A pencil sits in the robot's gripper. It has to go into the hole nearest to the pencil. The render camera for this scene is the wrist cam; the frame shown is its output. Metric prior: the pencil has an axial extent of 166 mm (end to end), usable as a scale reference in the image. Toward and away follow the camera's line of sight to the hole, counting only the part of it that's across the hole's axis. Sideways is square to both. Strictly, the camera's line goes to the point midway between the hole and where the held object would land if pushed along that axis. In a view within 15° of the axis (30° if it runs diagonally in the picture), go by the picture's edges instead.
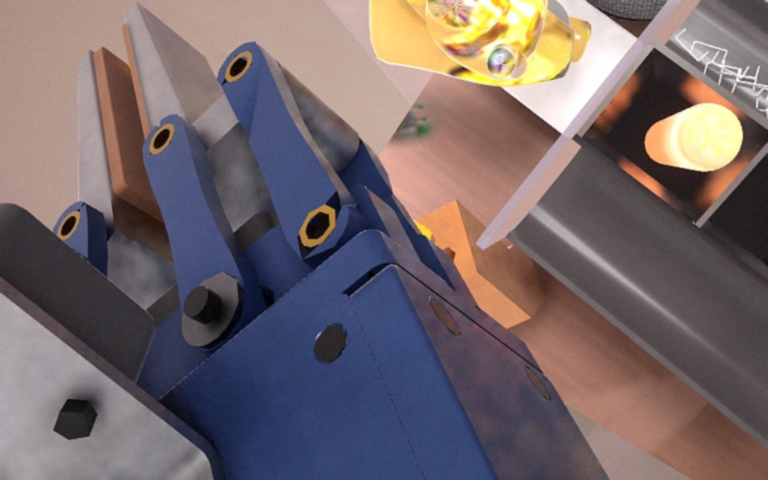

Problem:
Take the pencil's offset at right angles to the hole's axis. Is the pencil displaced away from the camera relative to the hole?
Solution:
Yes
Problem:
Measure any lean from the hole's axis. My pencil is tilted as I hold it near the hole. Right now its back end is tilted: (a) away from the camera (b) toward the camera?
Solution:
b
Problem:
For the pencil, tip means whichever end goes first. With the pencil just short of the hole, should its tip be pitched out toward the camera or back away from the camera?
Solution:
Out toward the camera
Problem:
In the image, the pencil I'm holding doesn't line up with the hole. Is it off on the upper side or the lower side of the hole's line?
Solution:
upper
